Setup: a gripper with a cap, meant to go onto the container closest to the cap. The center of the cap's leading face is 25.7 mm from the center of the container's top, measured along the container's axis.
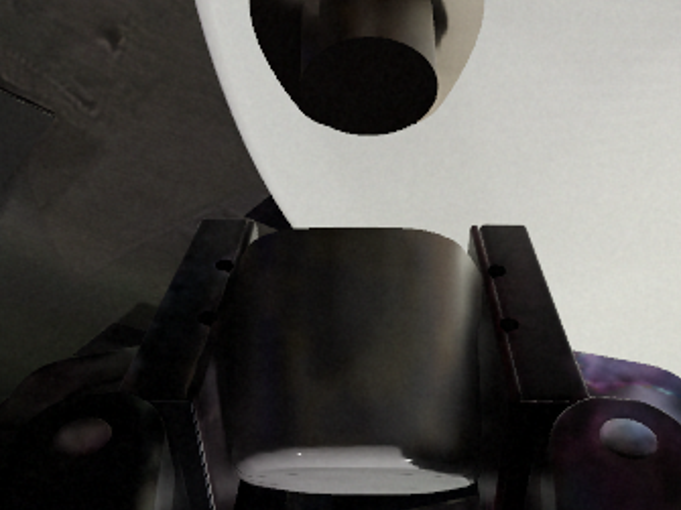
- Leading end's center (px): [361, 301]
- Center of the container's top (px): [370, 91]
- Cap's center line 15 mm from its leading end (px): [360, 416]
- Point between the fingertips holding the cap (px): [361, 288]
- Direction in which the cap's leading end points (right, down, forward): [0.00, -0.96, 0.28]
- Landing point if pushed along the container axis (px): [359, 140]
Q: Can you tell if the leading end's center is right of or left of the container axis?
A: Left
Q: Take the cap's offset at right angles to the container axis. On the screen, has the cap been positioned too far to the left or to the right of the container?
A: It has been positioned too far to the left.
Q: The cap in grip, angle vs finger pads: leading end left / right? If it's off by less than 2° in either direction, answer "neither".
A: neither
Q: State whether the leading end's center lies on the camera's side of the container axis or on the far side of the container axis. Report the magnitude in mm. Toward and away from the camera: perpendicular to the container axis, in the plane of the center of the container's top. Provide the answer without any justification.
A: 10 mm to the far side
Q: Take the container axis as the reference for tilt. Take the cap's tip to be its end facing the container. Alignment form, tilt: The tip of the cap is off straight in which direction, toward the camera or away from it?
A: The tip is off straight by 6.6° toward the camera.
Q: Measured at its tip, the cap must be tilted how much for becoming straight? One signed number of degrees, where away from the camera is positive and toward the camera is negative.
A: +6.6°
